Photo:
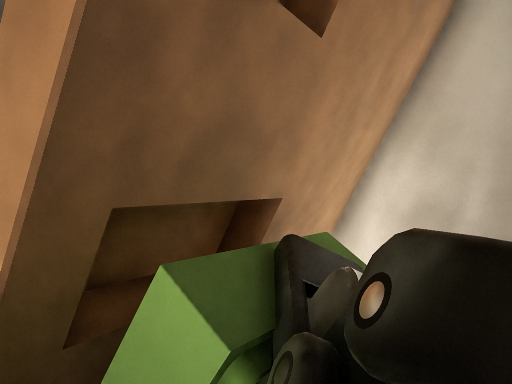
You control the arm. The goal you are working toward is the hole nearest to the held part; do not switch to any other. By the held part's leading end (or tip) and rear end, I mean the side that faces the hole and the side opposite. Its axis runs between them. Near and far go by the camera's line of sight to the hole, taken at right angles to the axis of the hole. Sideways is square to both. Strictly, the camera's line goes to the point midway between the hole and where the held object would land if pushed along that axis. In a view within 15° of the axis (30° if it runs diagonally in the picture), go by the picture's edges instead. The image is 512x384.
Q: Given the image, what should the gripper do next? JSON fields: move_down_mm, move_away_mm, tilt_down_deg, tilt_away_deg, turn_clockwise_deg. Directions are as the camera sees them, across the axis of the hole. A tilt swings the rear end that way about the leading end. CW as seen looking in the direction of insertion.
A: {"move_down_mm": -0.6, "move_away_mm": -2.4, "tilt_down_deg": -8, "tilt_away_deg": 0, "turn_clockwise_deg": 2}

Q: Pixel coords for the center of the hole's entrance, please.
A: [197, 256]

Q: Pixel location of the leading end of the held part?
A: [237, 291]

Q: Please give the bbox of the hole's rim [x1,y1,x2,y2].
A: [61, 197, 282, 350]

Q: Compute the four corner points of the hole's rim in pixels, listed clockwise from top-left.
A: [112, 207], [282, 197], [242, 281], [61, 350]

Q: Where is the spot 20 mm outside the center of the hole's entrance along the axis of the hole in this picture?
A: [254, 303]

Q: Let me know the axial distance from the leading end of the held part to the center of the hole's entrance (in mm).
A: 13.7 mm

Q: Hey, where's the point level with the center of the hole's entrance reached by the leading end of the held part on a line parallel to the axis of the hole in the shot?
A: [199, 260]
